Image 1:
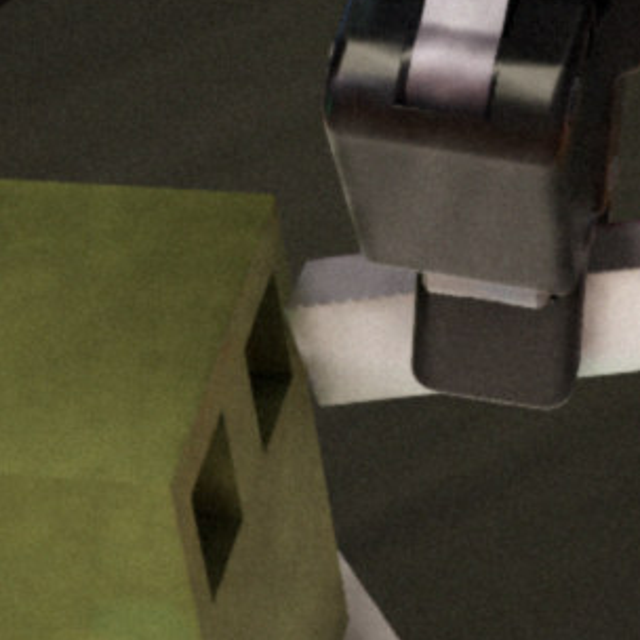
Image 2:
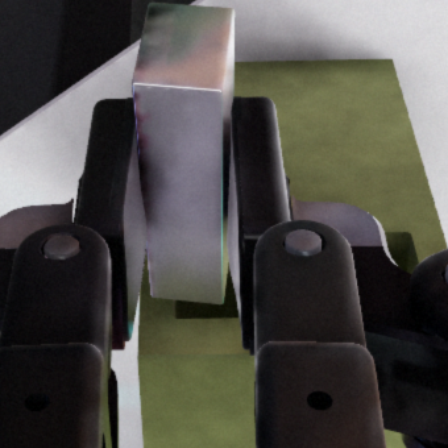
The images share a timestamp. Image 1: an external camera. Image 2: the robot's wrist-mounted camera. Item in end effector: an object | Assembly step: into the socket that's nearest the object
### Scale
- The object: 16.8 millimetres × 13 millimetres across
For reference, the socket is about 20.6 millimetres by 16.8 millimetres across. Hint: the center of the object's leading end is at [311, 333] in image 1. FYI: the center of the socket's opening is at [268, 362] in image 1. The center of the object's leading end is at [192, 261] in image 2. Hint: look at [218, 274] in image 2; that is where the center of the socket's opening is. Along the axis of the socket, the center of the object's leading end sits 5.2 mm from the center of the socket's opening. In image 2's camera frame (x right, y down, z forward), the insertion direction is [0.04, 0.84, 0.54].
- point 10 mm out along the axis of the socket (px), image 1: [338, 367]
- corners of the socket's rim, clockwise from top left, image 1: [273, 267], [292, 375], [264, 457], [243, 349]
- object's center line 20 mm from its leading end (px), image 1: [444, 318]
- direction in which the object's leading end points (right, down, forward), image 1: [-0.91, 0.11, 0.40]
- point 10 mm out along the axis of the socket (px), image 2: [218, 235]
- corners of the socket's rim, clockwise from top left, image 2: [172, 235], [260, 233], [268, 317], [172, 318]
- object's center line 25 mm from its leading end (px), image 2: [189, 180]
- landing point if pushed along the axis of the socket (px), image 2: [193, 281]
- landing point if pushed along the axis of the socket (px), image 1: [275, 331]
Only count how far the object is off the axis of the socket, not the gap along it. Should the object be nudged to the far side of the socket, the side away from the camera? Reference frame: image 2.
Yes
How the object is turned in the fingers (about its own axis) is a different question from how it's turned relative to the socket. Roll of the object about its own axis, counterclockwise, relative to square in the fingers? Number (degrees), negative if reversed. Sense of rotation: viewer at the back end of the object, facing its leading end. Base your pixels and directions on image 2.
-8
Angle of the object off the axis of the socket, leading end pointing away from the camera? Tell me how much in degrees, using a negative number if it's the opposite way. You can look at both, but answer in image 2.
13
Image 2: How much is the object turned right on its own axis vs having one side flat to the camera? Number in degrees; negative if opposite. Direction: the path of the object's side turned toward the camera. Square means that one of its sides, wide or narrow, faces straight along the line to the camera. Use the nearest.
-9
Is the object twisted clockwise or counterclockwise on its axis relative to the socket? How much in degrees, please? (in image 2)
8 degrees clockwise
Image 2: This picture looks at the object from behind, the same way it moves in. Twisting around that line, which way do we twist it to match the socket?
Counterclockwise.
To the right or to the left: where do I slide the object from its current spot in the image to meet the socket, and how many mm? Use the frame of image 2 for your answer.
To the right, 4.6 mm
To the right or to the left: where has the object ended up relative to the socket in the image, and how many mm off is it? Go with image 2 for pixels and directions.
To the left, 4.6 mm
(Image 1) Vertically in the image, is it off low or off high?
High
